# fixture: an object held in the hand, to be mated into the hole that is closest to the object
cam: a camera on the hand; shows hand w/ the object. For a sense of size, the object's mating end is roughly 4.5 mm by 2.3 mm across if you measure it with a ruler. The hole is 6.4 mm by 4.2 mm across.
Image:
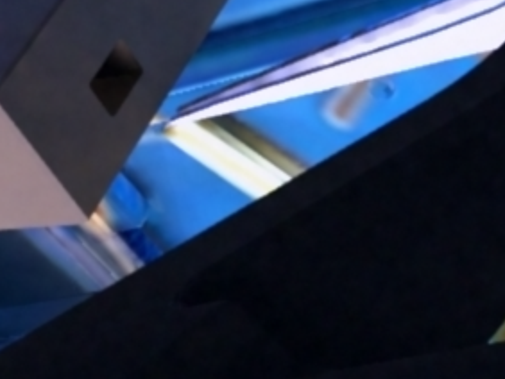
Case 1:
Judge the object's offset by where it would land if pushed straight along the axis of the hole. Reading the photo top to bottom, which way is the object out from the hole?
Toward the bottom
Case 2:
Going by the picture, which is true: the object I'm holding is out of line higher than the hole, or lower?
lower
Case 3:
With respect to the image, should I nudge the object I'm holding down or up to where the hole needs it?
up
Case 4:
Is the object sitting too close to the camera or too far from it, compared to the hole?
Too far
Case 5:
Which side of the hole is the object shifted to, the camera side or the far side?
The far side, 7.0 mm.
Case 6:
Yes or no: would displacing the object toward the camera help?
Yes
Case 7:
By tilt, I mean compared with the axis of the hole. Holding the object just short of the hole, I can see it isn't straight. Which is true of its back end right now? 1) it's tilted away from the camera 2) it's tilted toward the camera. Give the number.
2
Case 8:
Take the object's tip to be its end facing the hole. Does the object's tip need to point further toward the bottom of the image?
No
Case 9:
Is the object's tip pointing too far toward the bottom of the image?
Yes
